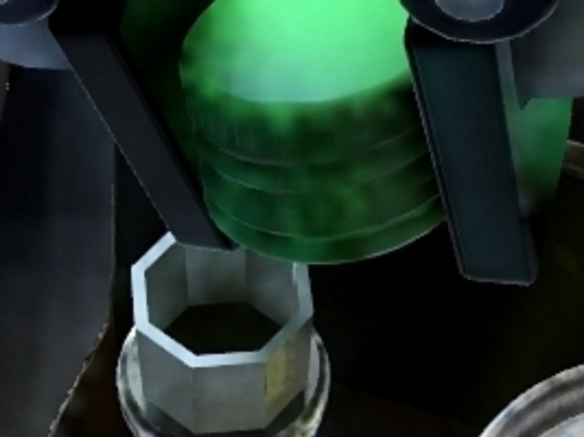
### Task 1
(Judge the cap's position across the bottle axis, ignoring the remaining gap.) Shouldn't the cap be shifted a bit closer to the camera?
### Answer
No
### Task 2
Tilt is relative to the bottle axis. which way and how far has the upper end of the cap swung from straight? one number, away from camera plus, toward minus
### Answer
+13°
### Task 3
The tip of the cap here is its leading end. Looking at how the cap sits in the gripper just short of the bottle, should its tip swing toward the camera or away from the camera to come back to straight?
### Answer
Its tip should swing 13° away from the camera.
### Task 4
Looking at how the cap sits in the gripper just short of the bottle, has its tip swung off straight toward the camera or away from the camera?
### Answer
Its tip has swung 13° toward the camera.
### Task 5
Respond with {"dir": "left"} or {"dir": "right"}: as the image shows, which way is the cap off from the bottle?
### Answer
{"dir": "right"}
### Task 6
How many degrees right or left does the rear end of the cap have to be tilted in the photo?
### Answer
10° right.
